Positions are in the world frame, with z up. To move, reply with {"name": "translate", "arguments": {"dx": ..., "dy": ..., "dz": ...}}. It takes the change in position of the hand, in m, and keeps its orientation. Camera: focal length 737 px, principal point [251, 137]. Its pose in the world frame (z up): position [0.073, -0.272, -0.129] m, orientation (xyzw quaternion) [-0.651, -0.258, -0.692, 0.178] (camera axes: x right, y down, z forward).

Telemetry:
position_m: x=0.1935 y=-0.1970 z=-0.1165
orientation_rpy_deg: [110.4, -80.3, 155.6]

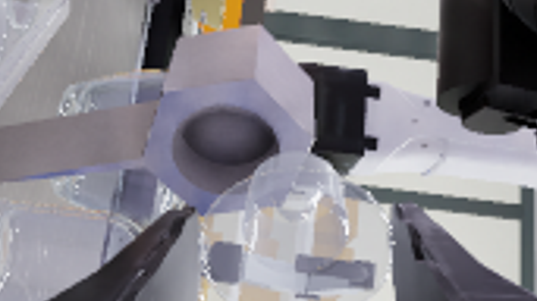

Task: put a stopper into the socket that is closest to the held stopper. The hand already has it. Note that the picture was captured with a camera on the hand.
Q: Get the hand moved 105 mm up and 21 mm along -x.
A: {"name": "translate", "arguments": {"dx": -0.0210, "dy": 0.0000, "dz": 0.1050}}
